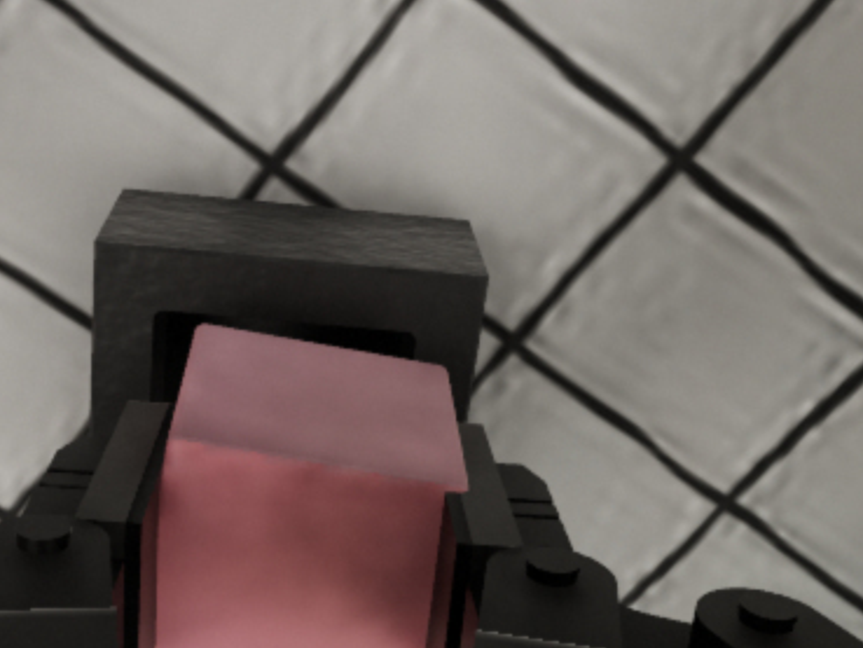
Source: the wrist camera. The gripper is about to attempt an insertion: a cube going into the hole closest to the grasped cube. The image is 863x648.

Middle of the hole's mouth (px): x=275, y=436
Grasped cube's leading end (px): x=301, y=449
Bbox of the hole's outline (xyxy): [143, 309, 417, 553]
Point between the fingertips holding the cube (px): x=299, y=504
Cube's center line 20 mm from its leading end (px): x=297, y=529
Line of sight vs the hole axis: 26 degrees
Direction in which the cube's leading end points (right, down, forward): [0.00, -0.42, 0.91]
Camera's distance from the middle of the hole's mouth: 18.3 cm
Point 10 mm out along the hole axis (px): x=273, y=469
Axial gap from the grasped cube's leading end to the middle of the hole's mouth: 9.5 mm
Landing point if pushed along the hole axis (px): x=302, y=419
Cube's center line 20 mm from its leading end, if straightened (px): x=298, y=524
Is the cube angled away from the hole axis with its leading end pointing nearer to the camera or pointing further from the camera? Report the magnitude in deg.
2 degrees nearer
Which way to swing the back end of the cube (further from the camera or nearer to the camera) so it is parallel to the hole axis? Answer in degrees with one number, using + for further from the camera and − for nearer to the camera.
-2
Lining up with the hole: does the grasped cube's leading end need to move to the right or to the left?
Left
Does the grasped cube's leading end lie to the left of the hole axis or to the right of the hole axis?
Right
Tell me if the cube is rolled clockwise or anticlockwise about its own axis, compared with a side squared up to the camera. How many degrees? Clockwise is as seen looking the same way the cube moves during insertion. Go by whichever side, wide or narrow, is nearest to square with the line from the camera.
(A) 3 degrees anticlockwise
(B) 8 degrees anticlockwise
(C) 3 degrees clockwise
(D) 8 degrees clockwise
D
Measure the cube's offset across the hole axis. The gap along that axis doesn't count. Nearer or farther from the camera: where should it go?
farther
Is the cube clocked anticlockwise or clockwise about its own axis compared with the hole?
Clockwise
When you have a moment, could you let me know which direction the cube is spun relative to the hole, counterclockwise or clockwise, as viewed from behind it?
Clockwise
